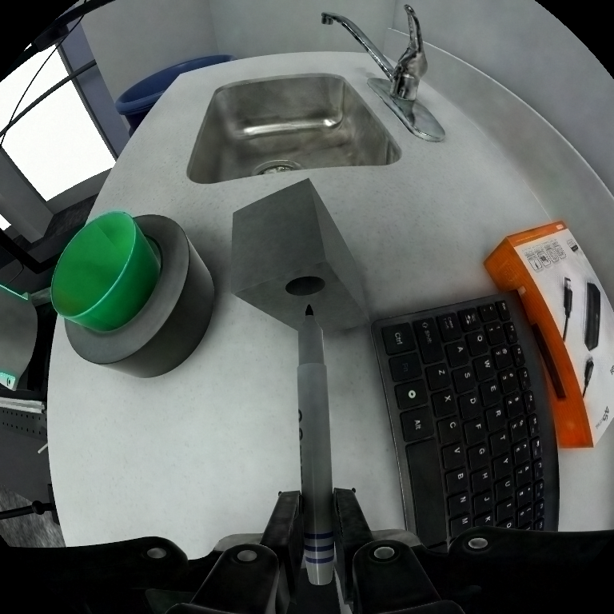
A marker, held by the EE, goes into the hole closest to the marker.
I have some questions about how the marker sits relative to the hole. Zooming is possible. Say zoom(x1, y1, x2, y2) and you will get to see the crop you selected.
zoom(220, 250, 370, 400)
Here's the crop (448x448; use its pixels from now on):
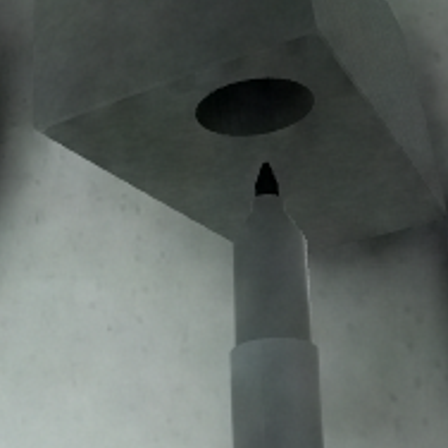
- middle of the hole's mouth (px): (255, 108)
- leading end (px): (265, 162)
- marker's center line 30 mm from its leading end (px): (274, 353)
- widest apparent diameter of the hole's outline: 119 px
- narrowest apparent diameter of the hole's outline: 56 px
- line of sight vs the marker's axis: 57.0 deg
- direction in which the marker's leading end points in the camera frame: [-0.03, -0.84, 0.54]
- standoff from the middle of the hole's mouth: 4 mm
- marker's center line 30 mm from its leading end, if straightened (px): (294, 360)
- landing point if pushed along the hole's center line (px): (261, 135)
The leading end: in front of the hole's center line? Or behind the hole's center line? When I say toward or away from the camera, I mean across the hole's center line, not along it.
behind
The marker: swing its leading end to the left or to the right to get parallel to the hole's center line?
left
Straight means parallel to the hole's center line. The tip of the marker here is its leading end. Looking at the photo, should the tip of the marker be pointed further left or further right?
It should be pointed further left.
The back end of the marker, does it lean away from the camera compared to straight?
No
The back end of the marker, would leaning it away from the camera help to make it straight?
Yes
